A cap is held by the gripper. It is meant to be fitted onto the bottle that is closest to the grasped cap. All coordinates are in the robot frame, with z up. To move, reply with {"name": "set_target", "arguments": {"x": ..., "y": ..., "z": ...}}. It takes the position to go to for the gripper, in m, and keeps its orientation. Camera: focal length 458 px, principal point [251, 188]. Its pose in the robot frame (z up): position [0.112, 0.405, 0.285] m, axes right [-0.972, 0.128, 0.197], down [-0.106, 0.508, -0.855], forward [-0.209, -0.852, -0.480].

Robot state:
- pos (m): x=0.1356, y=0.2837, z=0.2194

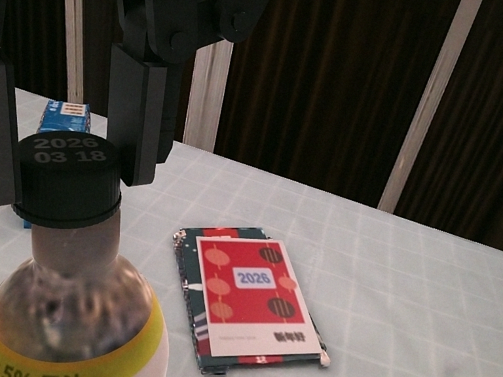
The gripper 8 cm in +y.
{"name": "set_target", "arguments": {"x": 0.1356, "y": 0.3637, "z": 0.2194}}
